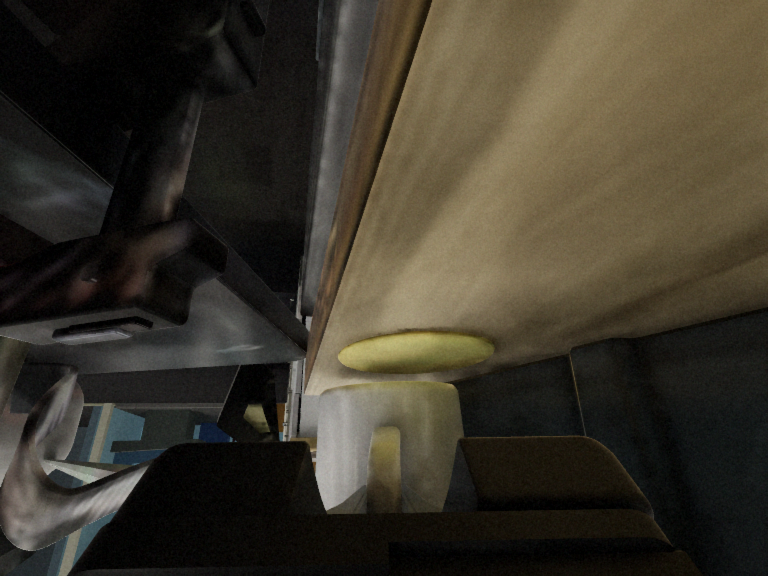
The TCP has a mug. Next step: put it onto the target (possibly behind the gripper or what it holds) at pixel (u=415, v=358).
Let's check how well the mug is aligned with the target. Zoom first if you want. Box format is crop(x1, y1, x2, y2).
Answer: crop(240, 226, 590, 576)
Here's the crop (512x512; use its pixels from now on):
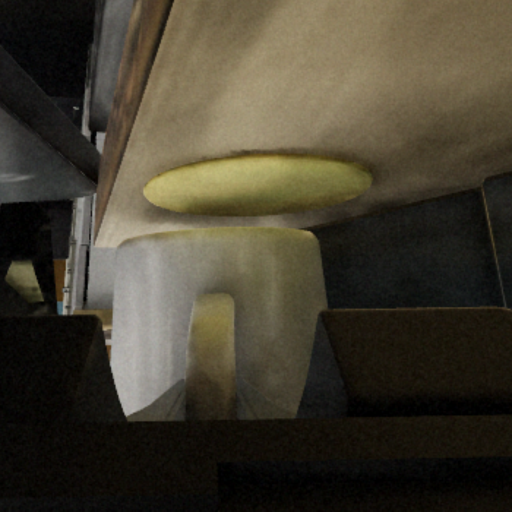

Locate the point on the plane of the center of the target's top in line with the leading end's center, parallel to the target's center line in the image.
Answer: (216, 215)

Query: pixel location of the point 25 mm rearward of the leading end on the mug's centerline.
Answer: (220, 311)

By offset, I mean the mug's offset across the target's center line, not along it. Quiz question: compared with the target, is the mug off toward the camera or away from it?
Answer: Away from it

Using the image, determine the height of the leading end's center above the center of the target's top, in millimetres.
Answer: 8.3

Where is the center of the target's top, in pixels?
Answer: (256, 193)

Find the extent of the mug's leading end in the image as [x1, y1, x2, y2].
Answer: [119, 225, 314, 247]

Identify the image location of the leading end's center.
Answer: (217, 238)

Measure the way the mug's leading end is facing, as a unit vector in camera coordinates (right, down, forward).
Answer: [-0.04, -0.93, 0.36]

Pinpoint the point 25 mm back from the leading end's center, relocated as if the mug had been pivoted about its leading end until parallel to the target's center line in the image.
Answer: (220, 310)

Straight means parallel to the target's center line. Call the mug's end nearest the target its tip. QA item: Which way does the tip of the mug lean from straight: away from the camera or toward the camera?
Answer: The tip leans 4° toward the camera.

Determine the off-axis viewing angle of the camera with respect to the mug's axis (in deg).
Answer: 84

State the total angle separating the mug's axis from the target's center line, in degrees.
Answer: 4
